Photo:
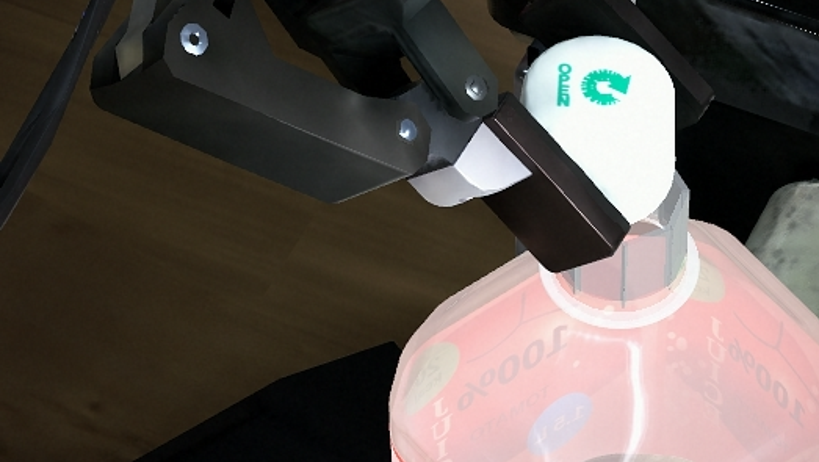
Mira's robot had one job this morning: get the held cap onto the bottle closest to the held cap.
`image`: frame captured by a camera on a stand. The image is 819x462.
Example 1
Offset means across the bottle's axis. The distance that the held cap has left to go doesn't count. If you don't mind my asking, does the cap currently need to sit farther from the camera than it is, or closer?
closer

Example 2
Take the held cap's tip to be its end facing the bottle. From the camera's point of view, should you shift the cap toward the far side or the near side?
The near side

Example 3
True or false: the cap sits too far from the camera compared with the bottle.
True

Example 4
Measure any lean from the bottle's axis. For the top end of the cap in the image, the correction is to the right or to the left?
left

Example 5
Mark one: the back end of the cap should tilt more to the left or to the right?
left

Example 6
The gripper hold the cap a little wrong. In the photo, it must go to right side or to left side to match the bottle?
Right side

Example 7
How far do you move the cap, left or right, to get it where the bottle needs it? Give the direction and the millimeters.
6 mm right

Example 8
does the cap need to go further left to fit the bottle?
no

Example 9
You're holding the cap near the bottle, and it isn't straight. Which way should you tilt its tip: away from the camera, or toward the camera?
toward

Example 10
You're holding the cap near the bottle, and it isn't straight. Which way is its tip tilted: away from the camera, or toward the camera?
away

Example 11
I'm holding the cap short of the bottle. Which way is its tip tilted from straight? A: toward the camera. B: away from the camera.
B
